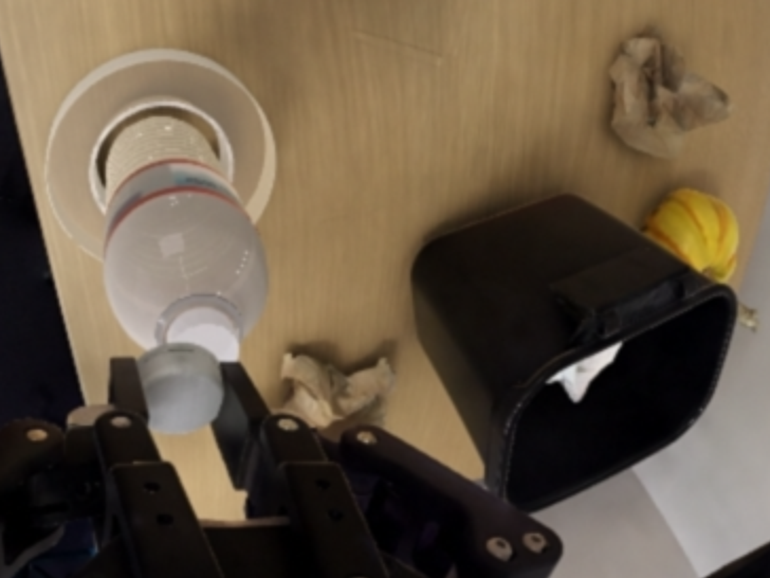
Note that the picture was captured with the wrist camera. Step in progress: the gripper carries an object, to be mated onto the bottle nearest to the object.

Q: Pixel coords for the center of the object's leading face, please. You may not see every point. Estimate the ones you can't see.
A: (175, 377)
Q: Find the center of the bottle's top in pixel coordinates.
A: (204, 354)
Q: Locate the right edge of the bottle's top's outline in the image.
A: (239, 347)
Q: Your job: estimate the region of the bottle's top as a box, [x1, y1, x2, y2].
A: [168, 324, 238, 381]
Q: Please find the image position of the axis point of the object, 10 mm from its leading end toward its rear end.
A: (178, 401)
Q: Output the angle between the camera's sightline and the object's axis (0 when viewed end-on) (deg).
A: 44.6°
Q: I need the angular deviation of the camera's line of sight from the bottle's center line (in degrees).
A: 37.5°
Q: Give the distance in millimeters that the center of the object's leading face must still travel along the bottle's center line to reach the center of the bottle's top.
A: 8 mm
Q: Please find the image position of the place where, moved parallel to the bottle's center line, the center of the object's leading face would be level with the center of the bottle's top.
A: (172, 360)
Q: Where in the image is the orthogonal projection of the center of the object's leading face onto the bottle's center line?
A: (207, 370)
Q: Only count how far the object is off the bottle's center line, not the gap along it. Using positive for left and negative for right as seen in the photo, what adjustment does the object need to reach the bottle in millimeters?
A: -10 mm
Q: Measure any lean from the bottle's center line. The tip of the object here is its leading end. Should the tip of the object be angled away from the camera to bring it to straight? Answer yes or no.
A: yes
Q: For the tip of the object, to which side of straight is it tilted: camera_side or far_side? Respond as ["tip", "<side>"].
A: ["tip", "camera_side"]
